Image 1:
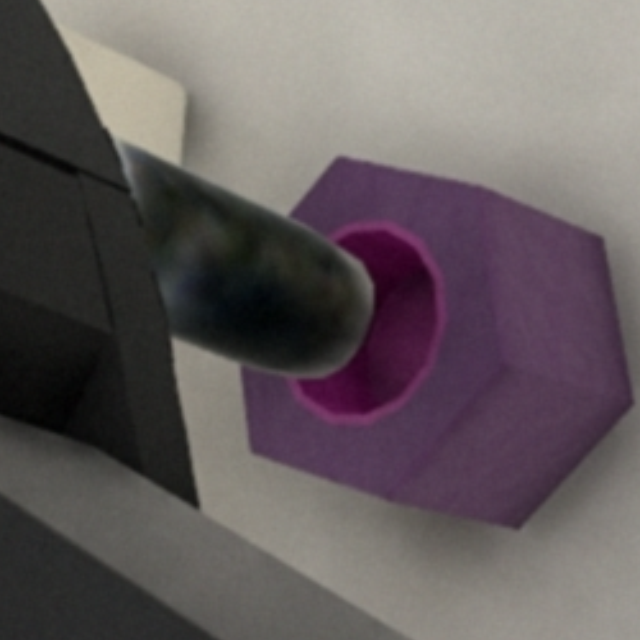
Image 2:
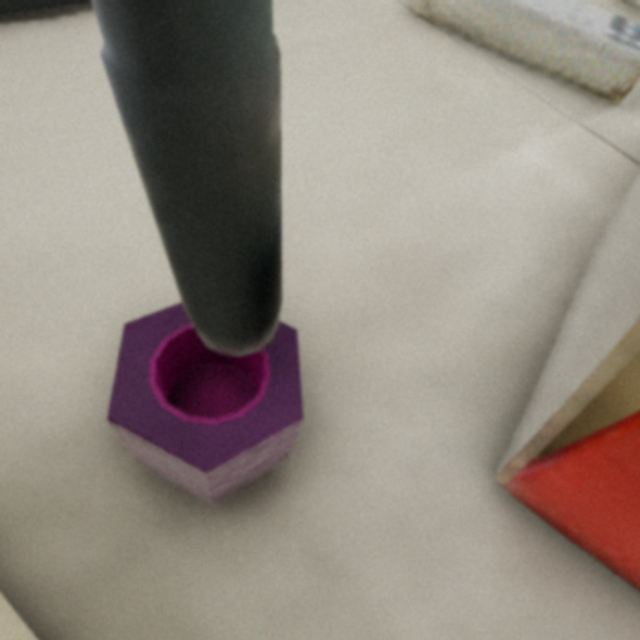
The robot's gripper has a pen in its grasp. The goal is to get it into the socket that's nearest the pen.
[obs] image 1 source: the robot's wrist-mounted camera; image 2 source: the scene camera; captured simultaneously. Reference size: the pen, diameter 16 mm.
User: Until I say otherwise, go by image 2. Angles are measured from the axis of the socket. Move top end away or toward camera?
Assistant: toward
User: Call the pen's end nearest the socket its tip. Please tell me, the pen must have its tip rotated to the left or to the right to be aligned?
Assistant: To the left.
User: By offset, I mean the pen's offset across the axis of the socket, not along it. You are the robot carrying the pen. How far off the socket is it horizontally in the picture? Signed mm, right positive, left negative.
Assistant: +5.2 mm
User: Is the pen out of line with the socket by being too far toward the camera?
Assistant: No
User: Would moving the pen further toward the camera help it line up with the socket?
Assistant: Yes
